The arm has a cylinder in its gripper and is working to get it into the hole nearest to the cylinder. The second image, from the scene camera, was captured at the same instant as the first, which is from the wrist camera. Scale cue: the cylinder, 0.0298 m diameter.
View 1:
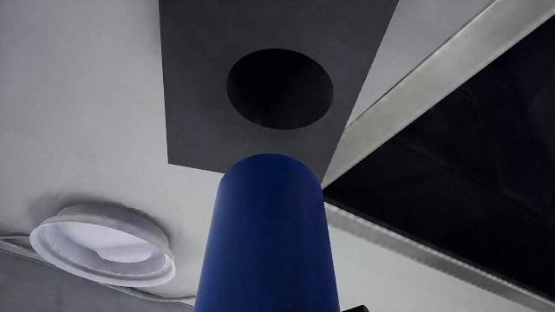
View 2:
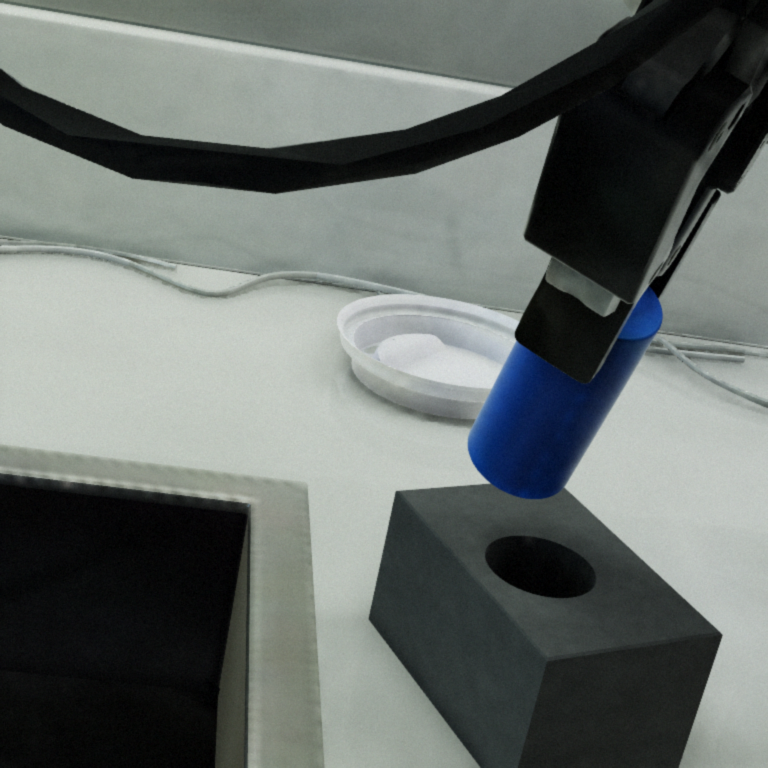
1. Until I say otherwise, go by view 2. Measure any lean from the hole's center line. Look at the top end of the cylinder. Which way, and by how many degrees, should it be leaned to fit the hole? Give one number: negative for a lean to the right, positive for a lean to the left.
+11°
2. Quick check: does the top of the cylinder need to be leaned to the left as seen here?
Yes.
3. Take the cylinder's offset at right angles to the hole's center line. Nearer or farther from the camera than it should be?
farther
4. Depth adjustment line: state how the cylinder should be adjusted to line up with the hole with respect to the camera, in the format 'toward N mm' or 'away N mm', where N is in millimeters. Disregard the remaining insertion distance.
toward 12.3 mm
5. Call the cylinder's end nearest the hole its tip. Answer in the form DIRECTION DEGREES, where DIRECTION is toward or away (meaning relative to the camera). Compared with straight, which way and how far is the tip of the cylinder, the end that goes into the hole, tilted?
away 19
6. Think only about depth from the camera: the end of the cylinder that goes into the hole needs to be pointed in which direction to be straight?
Toward the camera
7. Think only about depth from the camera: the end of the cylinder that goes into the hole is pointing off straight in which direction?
Away from the camera
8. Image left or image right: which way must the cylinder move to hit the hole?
Image right
